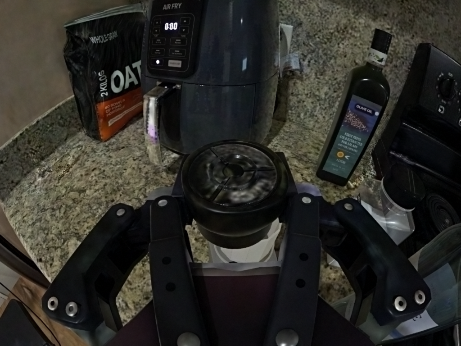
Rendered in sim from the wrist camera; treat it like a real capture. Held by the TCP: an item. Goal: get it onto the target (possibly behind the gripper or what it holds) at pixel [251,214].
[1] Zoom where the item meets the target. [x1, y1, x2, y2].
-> [90, 90, 290, 290]
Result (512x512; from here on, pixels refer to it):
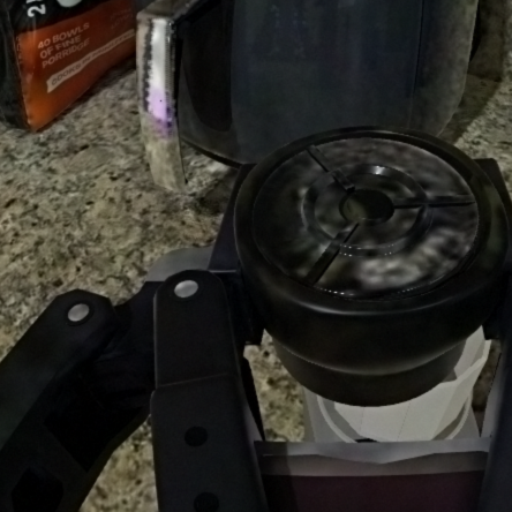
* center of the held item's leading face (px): (368, 321)
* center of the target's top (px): (414, 318)
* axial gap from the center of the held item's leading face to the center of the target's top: 4.5 mm
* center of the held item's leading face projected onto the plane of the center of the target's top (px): (367, 331)
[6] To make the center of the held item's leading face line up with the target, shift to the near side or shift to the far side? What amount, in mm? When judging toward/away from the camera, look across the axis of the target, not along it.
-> far side, 6.3 mm
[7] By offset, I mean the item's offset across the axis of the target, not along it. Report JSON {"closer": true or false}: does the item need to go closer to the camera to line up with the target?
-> {"closer": false}
